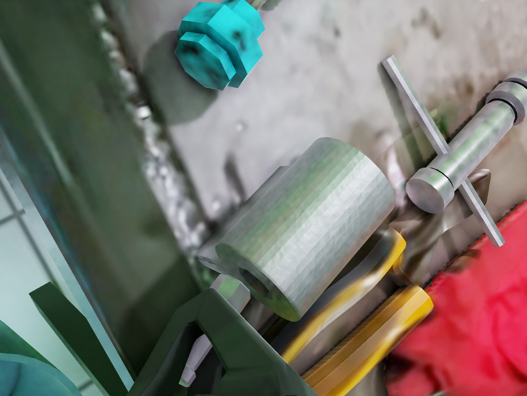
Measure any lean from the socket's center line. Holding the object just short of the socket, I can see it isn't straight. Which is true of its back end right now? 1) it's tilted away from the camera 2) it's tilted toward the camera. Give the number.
2
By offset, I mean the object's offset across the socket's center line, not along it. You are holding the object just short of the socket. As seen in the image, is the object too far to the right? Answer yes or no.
No
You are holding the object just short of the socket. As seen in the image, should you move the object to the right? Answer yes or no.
Yes
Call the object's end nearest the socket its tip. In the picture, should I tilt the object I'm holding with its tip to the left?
No
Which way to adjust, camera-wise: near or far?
Near.
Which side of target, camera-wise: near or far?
Far.
